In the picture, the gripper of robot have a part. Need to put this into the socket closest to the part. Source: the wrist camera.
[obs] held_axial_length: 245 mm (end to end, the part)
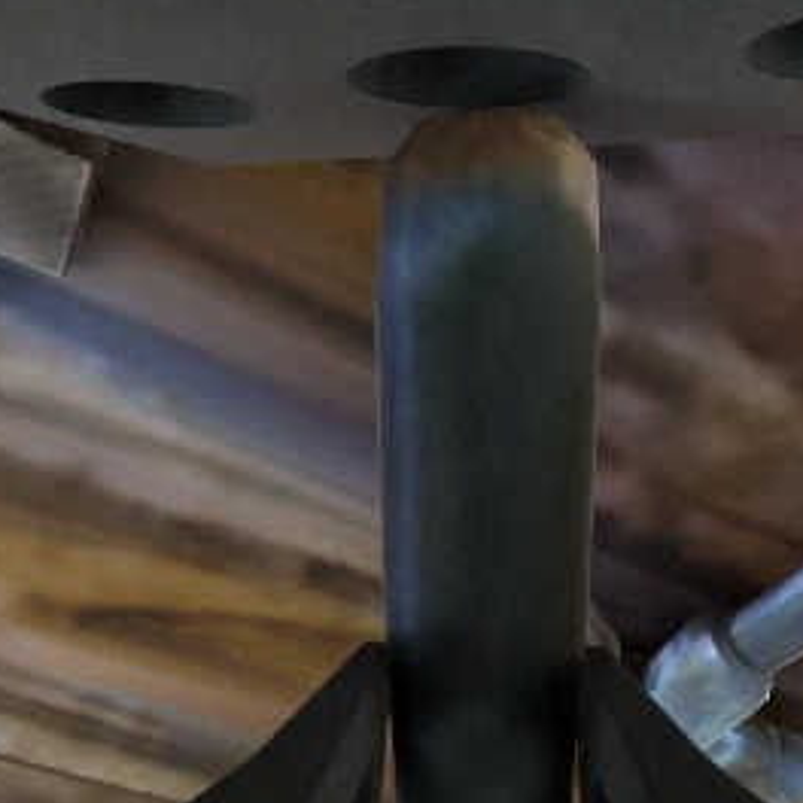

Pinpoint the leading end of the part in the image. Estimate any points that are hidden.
(489, 128)
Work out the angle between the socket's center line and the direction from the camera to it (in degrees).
75°
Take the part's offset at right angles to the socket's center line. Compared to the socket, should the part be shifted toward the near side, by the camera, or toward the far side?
Toward the near side, 10 mm.
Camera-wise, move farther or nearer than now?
Nearer
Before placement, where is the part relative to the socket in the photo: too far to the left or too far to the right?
It's too far to the right.
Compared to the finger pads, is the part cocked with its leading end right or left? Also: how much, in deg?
Left, 1°
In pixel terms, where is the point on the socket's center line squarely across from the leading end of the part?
(468, 107)
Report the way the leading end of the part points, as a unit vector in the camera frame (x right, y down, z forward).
[0.01, -1.00, -0.08]
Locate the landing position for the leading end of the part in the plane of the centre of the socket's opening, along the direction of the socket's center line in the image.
(489, 103)
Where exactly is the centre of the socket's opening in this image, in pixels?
(468, 81)
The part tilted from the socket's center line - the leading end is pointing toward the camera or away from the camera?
Away
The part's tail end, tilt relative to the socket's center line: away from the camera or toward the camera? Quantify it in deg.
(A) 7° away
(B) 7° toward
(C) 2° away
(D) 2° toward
D
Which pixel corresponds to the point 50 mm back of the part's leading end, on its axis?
(485, 527)
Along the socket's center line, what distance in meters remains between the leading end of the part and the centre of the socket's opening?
0.003 m
